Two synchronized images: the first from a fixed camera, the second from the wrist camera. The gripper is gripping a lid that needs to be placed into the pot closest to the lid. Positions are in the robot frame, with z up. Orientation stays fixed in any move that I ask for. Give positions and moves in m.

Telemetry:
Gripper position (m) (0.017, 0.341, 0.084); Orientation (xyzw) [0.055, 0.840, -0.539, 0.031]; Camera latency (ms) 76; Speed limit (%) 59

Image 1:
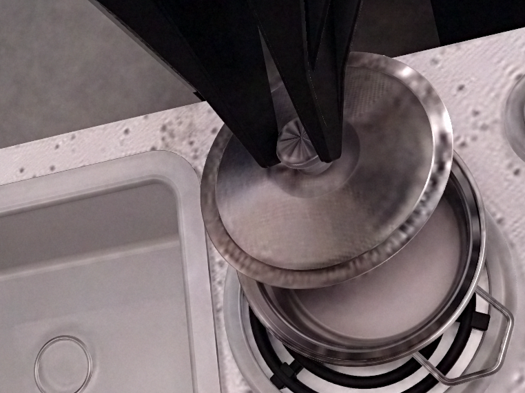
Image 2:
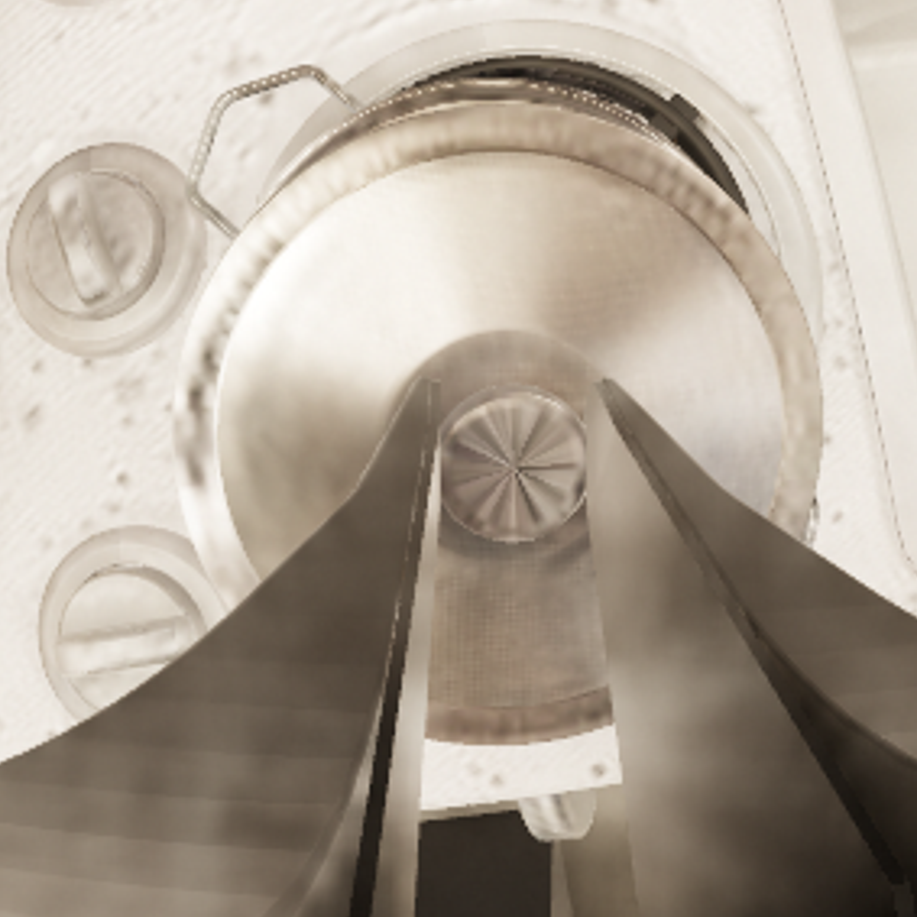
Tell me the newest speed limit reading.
59%
